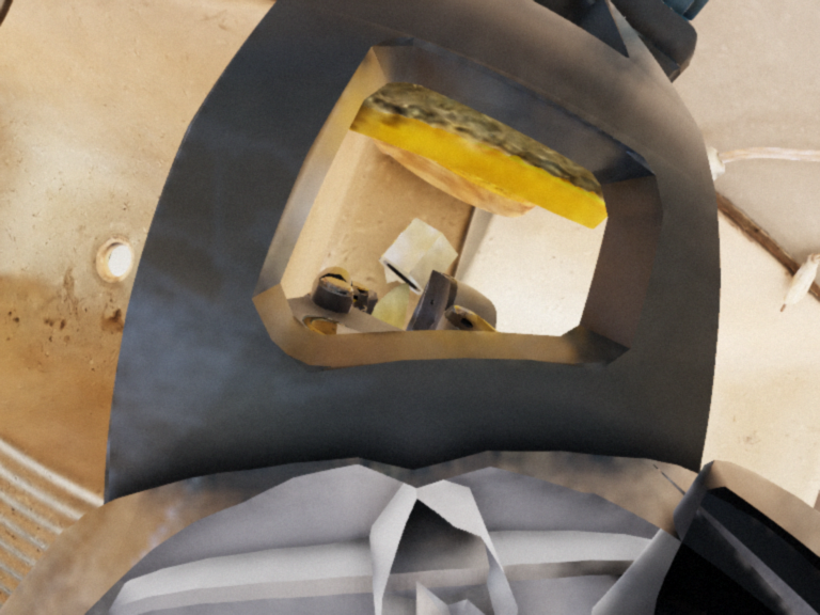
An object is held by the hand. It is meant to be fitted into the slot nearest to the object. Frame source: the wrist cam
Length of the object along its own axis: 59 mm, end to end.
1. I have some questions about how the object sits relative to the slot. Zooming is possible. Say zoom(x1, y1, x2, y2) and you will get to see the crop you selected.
zoom(330, 240, 440, 350)
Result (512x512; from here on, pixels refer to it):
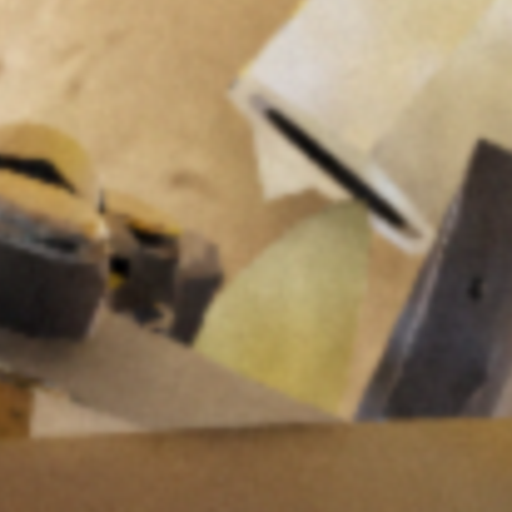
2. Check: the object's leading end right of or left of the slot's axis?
Right
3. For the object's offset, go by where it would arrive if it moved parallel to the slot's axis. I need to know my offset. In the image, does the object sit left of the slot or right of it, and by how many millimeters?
Right of it, 3.8 mm
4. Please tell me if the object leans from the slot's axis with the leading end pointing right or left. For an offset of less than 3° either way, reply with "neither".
Left
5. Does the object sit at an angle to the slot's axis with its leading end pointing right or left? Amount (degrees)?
Left, 9°
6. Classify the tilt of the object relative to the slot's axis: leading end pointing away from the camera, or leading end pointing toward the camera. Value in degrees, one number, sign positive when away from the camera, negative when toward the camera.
10
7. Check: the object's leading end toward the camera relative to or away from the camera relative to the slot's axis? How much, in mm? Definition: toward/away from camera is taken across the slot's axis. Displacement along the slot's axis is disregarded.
Hard to tell from this view: somewhere between 1.0 mm toward and 9.0 mm away. A closer look or another angle would help.
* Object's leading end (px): [359, 199]
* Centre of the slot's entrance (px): [334, 168]
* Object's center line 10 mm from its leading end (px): [311, 283]
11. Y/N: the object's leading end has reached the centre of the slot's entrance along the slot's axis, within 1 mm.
Yes
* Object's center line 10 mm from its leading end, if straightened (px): [295, 277]
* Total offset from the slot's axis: 4.2 mm
